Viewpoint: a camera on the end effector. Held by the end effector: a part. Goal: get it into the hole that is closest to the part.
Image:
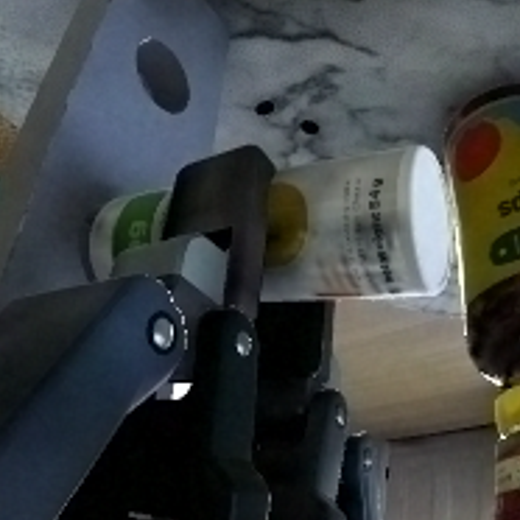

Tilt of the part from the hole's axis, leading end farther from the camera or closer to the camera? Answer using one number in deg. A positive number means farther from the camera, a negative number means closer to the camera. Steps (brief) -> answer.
If it were straight, the part would be seen about 49° from end-on
It's seen about 43° from end-on
Its tail end leans 49 - 43 = 6° closer to the camera, so its leading end points farther from the camera
So: +6
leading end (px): (129, 249)
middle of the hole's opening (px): (118, 253)
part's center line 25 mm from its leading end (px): (200, 242)
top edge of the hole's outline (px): (104, 203)
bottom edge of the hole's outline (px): (132, 304)
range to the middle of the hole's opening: 15.6 cm
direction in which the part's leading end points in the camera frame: [-0.74, 0.08, 0.67]
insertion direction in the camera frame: [-0.78, 0.22, 0.59]
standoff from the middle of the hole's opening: 5.9 mm
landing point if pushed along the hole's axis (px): (114, 253)
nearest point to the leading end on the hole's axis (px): (133, 249)
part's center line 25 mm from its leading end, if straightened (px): (203, 228)
